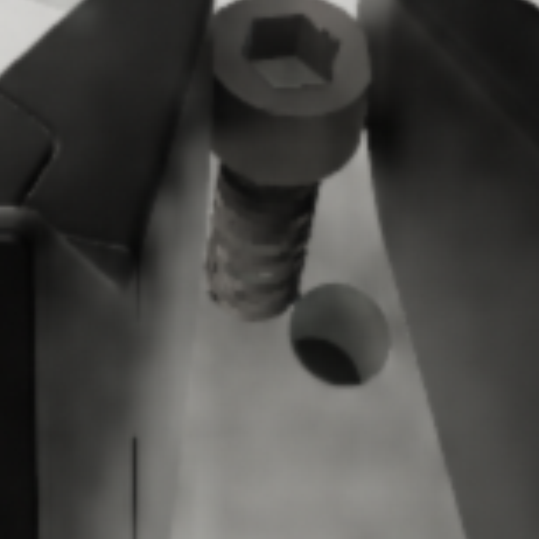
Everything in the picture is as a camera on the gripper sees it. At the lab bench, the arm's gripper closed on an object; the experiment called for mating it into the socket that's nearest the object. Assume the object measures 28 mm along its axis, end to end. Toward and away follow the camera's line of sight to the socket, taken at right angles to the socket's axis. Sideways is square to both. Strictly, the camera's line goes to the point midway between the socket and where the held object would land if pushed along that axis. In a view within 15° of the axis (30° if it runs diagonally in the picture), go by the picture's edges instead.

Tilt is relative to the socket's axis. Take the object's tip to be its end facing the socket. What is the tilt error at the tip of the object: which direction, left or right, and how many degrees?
Right, 6°
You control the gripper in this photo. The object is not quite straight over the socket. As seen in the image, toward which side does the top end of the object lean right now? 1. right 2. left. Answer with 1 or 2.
2
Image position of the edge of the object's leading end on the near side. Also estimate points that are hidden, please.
[233, 317]
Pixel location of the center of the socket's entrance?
[340, 332]
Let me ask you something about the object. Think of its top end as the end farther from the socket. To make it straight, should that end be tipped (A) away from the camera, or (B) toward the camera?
B
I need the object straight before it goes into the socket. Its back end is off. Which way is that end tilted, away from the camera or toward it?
Away from the camera.
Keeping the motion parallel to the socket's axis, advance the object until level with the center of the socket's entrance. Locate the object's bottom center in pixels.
[238, 319]
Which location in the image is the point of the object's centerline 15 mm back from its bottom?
[270, 165]
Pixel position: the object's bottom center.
[251, 278]
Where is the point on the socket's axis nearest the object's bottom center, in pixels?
[359, 293]
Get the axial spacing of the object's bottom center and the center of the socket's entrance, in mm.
9.4
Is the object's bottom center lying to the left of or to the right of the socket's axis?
left
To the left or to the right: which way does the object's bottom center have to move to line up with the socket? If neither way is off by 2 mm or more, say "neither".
right
